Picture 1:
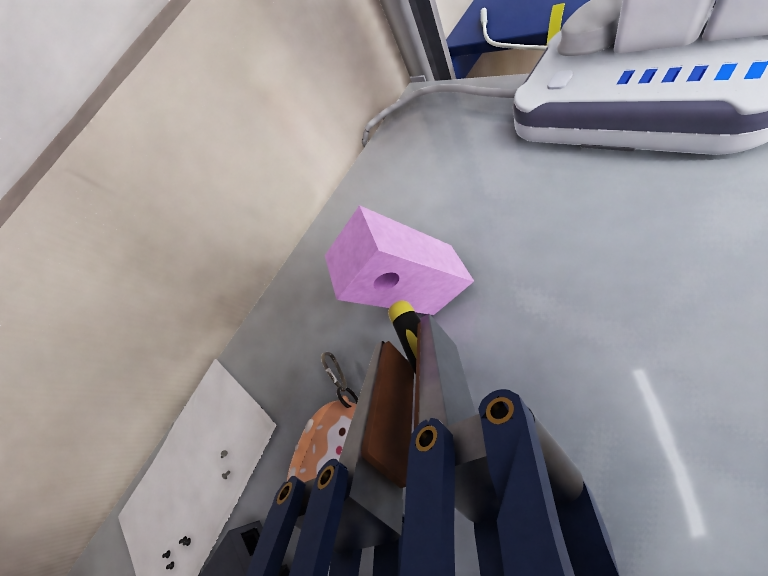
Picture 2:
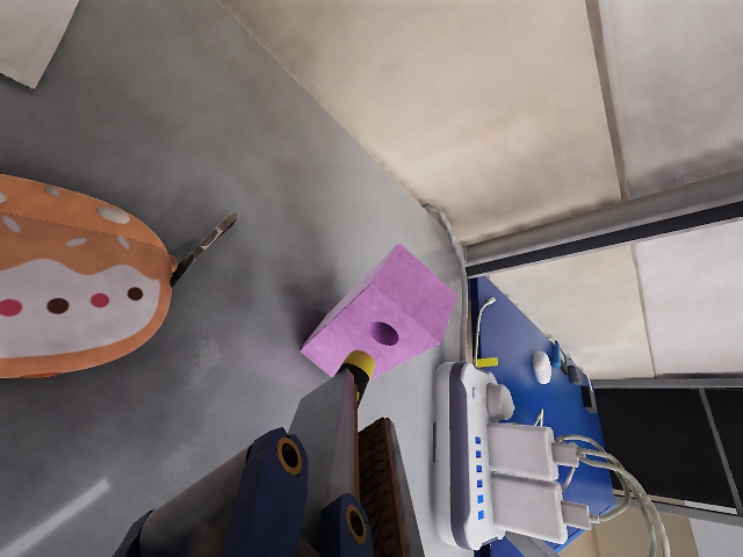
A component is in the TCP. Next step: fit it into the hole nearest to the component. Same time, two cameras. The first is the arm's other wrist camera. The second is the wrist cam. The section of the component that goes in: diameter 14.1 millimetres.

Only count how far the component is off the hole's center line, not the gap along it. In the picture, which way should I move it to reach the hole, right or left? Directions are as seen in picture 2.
right
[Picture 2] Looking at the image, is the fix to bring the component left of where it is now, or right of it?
The fix is to bring it right.
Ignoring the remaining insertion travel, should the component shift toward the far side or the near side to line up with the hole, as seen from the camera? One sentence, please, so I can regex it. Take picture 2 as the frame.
It should shift toward the near side.
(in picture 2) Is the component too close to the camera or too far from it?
Too far
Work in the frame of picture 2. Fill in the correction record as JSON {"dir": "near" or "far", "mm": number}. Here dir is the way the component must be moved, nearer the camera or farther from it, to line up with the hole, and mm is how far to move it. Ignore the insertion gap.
{"dir": "near", "mm": 2.2}
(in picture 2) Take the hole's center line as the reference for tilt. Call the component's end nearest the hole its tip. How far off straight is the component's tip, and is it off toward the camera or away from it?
6.5°, toward the camera
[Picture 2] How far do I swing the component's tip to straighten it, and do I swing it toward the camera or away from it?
6.5°, away from the camera
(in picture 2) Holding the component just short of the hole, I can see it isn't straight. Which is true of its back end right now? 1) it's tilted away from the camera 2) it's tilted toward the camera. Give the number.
1
